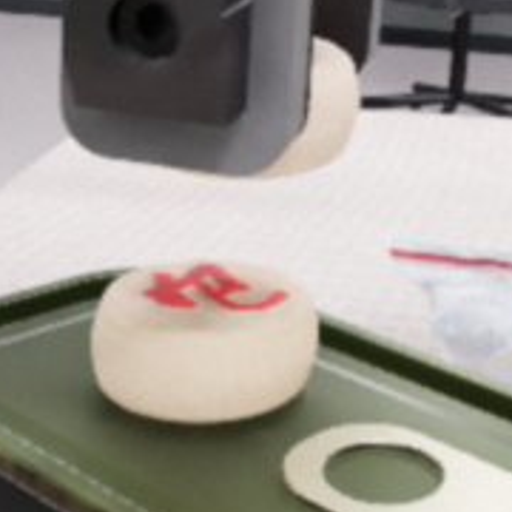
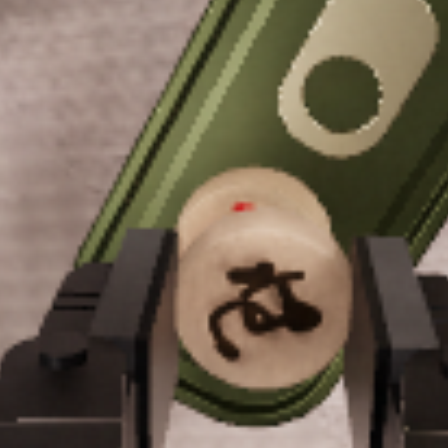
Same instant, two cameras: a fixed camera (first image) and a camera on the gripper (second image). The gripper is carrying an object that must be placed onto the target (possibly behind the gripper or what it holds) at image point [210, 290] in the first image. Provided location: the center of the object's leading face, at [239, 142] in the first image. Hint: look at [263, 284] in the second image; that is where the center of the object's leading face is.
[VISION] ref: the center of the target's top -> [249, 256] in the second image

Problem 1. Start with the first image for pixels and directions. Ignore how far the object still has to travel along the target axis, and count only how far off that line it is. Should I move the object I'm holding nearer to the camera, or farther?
I should move it farther.
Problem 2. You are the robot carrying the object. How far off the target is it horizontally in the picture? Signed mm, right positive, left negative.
+1.9 mm
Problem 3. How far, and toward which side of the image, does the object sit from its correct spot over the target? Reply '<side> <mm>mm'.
right 1.9mm
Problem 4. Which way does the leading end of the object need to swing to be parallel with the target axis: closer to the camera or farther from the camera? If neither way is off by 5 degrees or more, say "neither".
closer
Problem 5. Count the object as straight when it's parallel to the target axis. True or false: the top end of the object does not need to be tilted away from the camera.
False
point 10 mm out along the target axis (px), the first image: [217, 203]
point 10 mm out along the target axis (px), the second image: [241, 281]
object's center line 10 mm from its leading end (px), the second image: [263, 313]
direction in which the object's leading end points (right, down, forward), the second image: [0.02, -0.36, 0.93]
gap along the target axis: 18.3 mm
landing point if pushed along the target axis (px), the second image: [277, 237]
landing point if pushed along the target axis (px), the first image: [226, 307]
